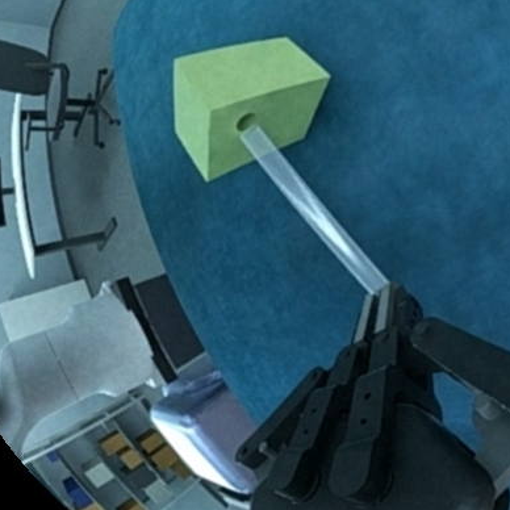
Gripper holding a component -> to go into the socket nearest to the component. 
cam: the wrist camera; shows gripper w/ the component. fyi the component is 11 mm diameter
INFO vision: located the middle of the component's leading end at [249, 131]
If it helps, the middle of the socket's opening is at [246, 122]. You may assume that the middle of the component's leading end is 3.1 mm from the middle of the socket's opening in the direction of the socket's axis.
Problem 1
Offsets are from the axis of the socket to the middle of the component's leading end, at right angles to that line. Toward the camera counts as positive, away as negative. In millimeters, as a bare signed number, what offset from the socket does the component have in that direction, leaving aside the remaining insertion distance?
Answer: -3.3

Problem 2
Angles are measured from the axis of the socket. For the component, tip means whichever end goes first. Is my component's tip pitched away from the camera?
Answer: No.

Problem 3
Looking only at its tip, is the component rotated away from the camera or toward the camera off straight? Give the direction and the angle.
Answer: Toward the camera, 13.6°
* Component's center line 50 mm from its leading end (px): [311, 209]
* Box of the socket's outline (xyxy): [236, 112, 256, 131]
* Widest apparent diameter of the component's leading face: 22 px
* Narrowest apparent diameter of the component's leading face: 7 px
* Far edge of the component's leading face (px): [251, 134]
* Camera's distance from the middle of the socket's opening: 15.0 cm
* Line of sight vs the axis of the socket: 56.0°
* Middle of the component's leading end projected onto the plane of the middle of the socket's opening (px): [245, 127]
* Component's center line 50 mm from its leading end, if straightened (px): [311, 205]
